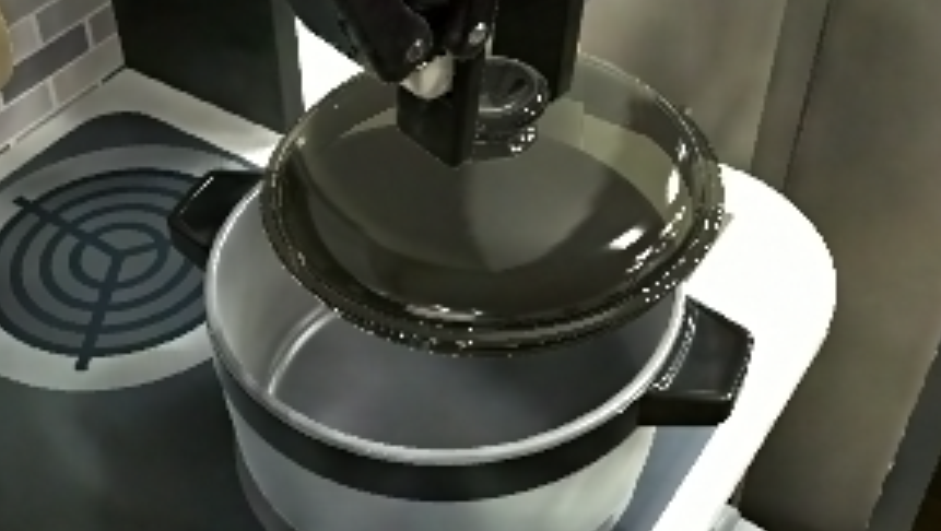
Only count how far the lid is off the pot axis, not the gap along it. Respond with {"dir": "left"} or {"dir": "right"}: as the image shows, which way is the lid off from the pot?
{"dir": "right"}

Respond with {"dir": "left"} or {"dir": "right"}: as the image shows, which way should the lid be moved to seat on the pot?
{"dir": "left"}

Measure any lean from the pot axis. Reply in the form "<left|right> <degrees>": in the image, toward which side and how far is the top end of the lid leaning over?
left 2.0

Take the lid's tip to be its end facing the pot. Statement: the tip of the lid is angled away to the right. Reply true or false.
true

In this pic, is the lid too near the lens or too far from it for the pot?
Too far
